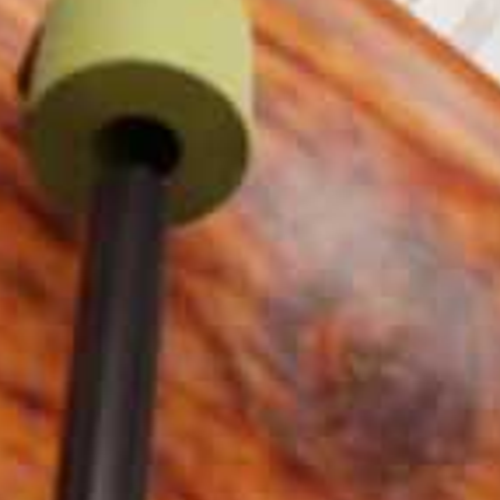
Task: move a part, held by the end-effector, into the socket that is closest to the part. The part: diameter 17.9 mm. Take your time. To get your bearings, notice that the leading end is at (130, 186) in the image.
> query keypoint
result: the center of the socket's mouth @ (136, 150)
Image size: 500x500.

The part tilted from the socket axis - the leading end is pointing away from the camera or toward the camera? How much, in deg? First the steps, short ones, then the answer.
If it were straight, the part would be seen about 42° from end-on
It's seen about 41° from end-on
Its back end leans 42 - 41 = 1° toward the camera, so its leading end points away from the camera
Answer: Away, 1°
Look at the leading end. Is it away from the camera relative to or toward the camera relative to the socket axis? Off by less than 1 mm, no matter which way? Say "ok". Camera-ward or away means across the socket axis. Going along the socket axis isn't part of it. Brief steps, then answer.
Leading end at (130, 186), socket at (136, 150)
Gap along the axis ≈ 8.9 mm
Pushed straight in, it lands at (132, 159)
Its miss has a component of 10.0 px away from the camera
Scale that way ≈ 3.46 px/mm
Offset = 10.0 / 3.46 = 2.9 mm
Answer: Away
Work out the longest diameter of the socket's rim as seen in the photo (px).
92 px
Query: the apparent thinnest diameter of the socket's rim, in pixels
69 px
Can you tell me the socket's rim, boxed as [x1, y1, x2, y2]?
[91, 114, 182, 183]
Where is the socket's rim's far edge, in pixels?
(133, 183)
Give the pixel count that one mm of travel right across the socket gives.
4.6
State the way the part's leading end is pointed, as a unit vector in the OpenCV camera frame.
[0.09, -0.81, 0.58]
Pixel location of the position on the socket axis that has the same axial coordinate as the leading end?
(134, 176)
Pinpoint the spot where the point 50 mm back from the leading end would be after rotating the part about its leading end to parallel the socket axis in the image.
(115, 361)
